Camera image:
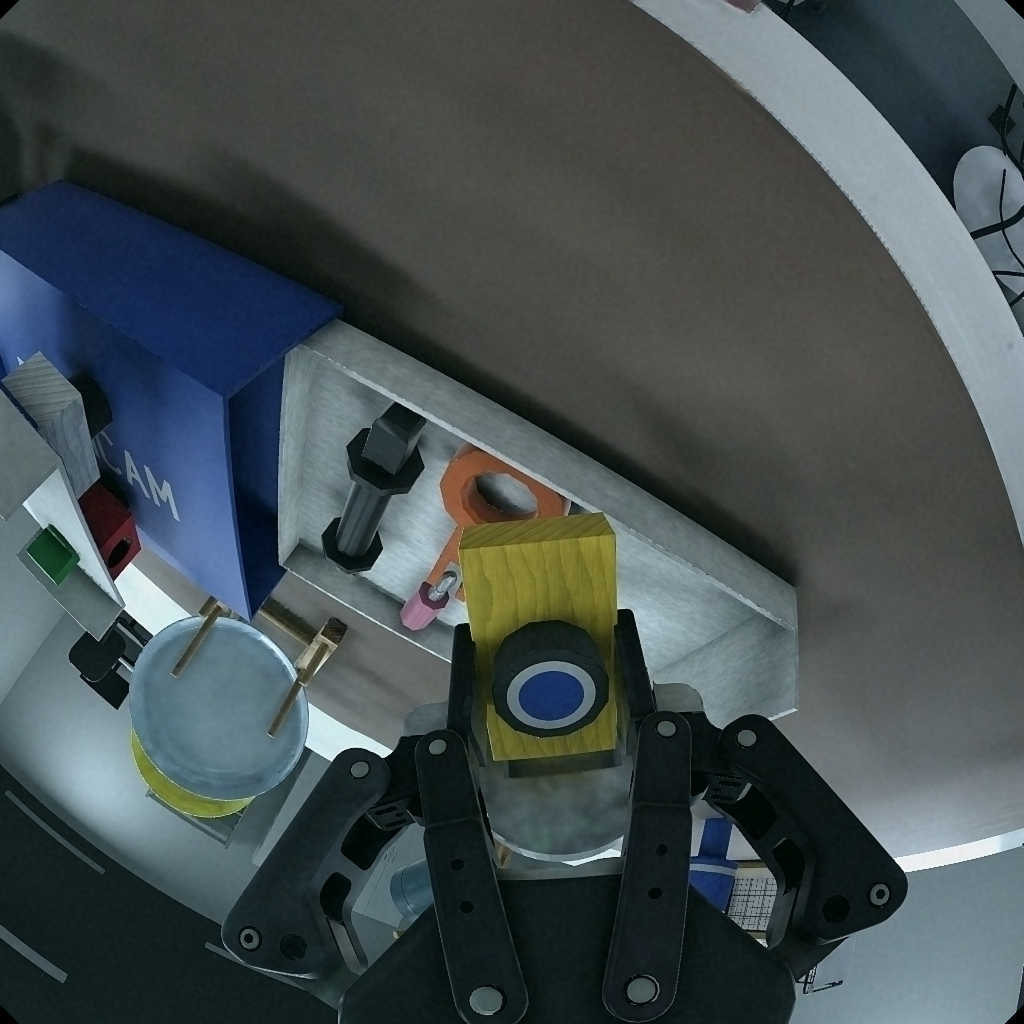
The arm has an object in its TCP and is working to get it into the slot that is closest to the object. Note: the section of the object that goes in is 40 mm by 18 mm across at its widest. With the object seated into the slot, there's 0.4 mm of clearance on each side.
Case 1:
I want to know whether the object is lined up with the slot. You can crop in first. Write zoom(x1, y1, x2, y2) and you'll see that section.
zoom(330, 460, 740, 870)
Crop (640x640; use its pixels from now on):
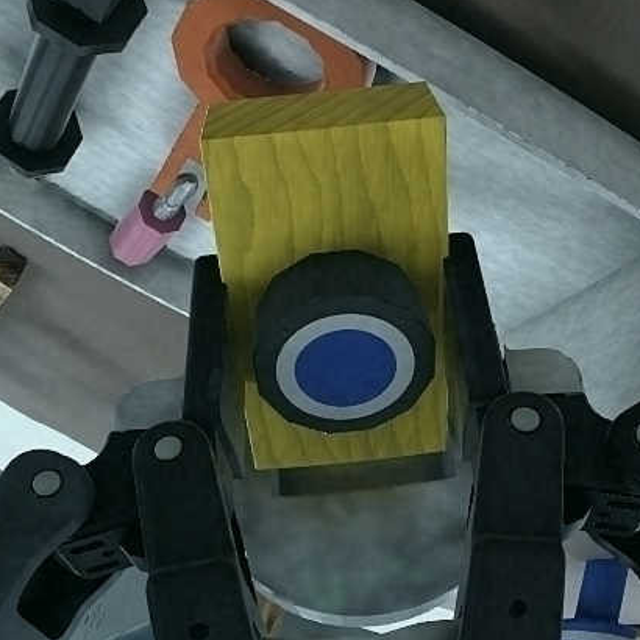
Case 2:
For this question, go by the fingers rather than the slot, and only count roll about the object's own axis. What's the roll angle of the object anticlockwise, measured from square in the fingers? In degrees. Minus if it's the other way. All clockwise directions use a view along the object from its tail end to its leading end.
2
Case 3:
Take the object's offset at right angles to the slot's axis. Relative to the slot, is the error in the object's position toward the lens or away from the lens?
Away from the lens
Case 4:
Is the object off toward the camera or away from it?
away
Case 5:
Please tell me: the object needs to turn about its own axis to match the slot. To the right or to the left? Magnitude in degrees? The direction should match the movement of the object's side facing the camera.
0°
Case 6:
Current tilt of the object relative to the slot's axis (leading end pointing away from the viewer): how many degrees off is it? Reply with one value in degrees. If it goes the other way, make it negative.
-25
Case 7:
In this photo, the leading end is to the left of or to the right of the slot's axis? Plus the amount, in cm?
left, 0.24 cm
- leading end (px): (348, 434)
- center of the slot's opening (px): (360, 450)
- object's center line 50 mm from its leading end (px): (332, 240)
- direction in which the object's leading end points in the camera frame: [0.10, 0.95, 0.31]
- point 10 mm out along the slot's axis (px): (359, 436)
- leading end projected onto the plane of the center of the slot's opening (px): (349, 444)
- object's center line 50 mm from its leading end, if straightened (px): (339, 329)
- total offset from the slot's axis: 0.31 cm
